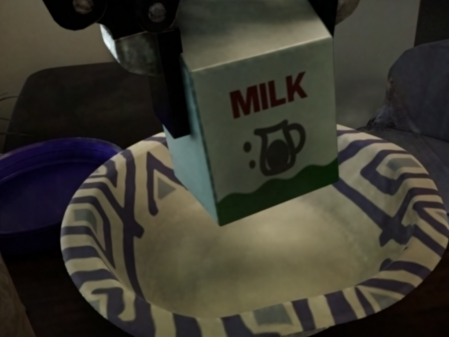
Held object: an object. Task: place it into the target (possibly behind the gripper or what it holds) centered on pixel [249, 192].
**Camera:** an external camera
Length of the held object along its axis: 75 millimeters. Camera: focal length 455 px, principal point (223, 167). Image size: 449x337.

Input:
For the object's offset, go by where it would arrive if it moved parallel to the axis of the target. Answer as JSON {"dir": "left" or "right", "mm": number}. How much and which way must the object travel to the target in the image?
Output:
{"dir": "left", "mm": 1.4}

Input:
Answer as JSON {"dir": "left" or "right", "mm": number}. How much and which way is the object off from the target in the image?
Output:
{"dir": "right", "mm": 1.4}

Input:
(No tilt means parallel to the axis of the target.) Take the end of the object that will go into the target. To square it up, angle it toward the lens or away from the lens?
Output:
Away from the lens

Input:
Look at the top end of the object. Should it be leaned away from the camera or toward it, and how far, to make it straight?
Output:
Toward the camera, 4 degrees

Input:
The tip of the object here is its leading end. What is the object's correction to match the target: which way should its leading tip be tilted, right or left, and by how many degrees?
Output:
Left, 5 degrees

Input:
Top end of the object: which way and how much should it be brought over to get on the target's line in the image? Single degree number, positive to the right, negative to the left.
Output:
5°

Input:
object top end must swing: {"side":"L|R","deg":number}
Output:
{"side":"R","deg":5}

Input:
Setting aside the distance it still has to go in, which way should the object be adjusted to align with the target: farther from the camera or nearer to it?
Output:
Nearer

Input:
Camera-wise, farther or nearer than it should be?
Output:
Farther

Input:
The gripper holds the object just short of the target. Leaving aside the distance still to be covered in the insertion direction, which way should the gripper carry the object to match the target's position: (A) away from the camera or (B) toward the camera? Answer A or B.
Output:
B
